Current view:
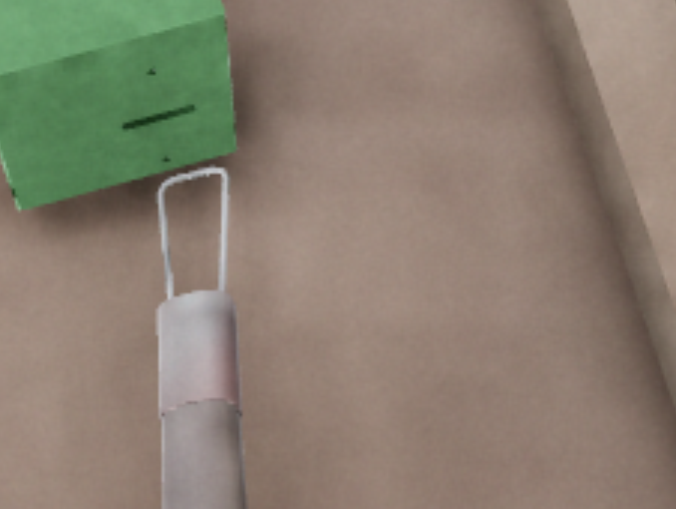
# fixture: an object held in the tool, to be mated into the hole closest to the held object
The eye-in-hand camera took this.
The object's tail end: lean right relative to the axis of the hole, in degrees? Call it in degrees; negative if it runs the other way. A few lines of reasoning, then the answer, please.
Leading end at (192,172)
50 mm back along its center line: (203,428)
If it were straight, that would be at (282,435)
The difference has a component of 72.0 px left
At about 6.74 px/mm, that's 72.0 / 6.74 = 10.7 mm
Its tail end leans asin(10.7 / 50) = 12° that way, so its leading end points right
Answer: -12

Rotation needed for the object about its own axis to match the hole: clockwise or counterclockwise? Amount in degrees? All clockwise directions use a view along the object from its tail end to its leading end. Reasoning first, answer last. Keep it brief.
Across its leading end, its midline runs from (161,180) to (224,164)
Matched to the hole, that would run from (159,175) to (225,169)
So it's rolled about 14° counterclockwise
Answer: Clockwise, 14°

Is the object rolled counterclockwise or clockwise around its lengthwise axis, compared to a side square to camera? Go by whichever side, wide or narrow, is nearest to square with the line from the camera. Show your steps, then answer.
Across its leading end, its midline runs from (161,180) to (224,164)
Square to the camera, that would run from (159,173) to (225,171)
So it's rolled about 18° counterclockwise
Answer: Counterclockwise

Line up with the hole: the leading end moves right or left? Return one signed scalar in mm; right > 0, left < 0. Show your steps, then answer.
Leading end at (192,172), hole at (159,117)
Gap along the axis ≈ 14.4 mm
Pushed straight in, it lands at (170,107)
Its miss has a component of 13.3 px right
Scale that way ≈ 5.72 px/mm
Offset = 13.3 / 5.72 = 2.3 mm
Answer: -2.3

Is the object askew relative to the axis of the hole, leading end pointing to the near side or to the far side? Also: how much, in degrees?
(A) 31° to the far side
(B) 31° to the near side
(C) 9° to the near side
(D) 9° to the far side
D

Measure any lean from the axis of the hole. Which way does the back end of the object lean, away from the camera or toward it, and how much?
Toward the camera, 9 degrees.

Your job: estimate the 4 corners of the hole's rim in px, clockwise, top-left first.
(120,124), (196,103), (197,110), (122,131)

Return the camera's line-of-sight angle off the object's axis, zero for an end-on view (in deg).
48°

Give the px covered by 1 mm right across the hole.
5.7

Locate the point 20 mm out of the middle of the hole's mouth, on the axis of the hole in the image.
(190,208)
